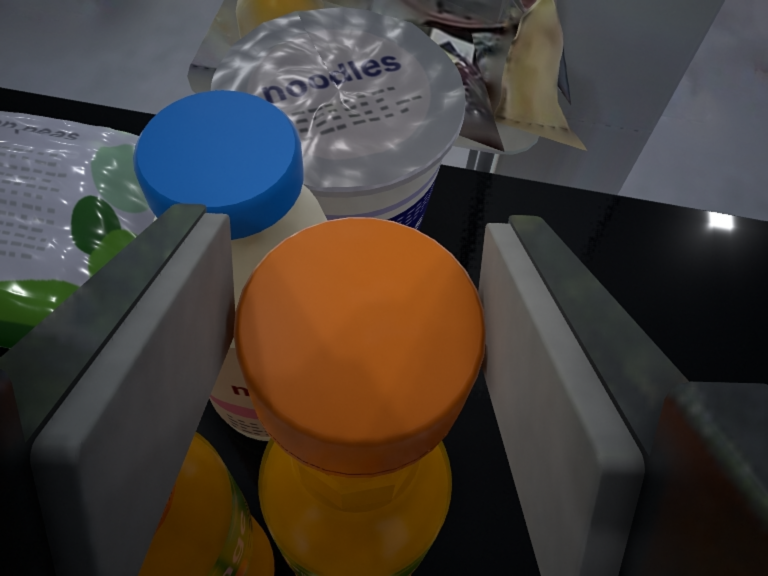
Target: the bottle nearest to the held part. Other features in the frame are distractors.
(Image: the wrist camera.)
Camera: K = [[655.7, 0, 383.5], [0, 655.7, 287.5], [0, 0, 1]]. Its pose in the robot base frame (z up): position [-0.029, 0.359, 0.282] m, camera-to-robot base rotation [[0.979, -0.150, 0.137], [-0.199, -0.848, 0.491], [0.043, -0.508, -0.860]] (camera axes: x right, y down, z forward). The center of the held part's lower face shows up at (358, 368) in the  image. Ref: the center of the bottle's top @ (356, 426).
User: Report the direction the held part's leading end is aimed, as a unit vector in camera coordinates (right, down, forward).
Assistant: [-0.06, 0.46, 0.89]

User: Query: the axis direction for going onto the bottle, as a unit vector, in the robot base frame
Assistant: [0.00, 0.00, -1.00]

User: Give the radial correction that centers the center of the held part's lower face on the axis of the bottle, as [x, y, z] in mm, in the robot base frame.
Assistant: [0.6, 3.1, 0.0]

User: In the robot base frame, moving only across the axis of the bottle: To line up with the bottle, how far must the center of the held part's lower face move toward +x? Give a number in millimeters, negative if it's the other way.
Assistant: 0.6

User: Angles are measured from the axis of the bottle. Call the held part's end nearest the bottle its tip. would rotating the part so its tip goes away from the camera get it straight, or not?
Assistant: no

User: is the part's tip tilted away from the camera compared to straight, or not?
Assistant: yes

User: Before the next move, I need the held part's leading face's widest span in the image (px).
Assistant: 217 px

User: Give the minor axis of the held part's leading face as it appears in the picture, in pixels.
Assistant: 204 px

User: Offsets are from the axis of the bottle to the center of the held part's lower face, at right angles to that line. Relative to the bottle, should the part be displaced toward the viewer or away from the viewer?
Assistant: Away from the viewer

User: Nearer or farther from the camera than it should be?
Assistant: nearer

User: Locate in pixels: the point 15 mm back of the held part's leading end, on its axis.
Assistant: (361, 327)

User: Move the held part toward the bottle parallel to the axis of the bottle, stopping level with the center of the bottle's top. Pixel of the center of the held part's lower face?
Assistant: (356, 441)

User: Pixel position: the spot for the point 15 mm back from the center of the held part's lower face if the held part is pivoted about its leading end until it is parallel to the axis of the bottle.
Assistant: (359, 321)

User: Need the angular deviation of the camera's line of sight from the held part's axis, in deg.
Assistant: 20.4 deg

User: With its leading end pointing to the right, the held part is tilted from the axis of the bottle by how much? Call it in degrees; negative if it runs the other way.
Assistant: -0.8
